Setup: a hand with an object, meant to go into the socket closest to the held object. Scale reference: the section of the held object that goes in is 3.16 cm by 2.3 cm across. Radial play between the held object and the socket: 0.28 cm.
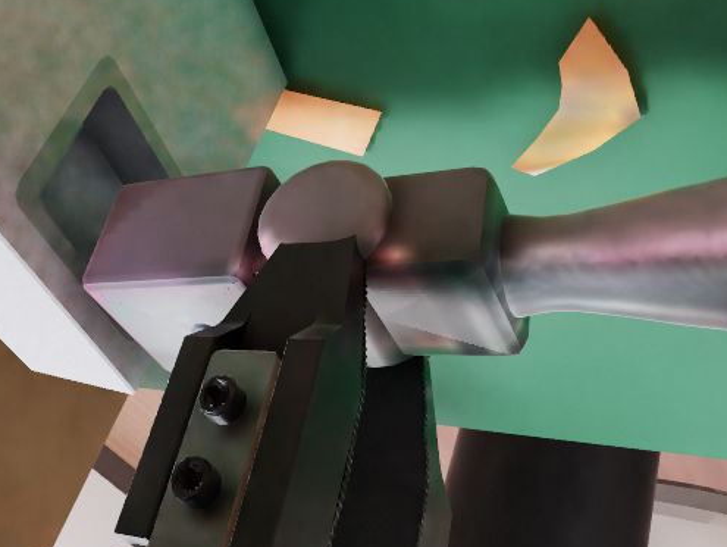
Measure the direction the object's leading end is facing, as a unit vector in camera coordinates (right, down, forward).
[-0.83, 0.10, 0.55]

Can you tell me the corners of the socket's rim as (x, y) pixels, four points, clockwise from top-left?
(110, 80), (188, 208), (130, 320), (34, 197)

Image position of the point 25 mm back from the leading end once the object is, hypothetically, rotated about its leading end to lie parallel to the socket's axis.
(259, 298)

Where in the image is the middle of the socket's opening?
(120, 203)

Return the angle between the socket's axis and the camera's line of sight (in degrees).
51.9

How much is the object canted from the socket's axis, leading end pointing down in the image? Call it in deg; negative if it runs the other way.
9.3

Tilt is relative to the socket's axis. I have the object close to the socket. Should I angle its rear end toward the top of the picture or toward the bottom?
Bottom

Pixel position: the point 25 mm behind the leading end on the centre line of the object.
(259, 274)

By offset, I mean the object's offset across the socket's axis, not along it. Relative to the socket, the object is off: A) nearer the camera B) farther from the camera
B

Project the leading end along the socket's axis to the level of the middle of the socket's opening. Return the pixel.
(119, 277)

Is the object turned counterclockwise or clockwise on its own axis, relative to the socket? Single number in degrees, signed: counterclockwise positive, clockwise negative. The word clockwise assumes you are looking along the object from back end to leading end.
2.0

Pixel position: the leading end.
(142, 280)

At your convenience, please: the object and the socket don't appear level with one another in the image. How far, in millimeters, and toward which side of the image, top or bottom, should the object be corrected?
Toward the top, 14.0 mm

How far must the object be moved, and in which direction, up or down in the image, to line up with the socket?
14.0 mm up

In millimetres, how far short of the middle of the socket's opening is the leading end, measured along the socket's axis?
5.6 mm

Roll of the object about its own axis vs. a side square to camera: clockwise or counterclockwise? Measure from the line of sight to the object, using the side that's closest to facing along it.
clockwise
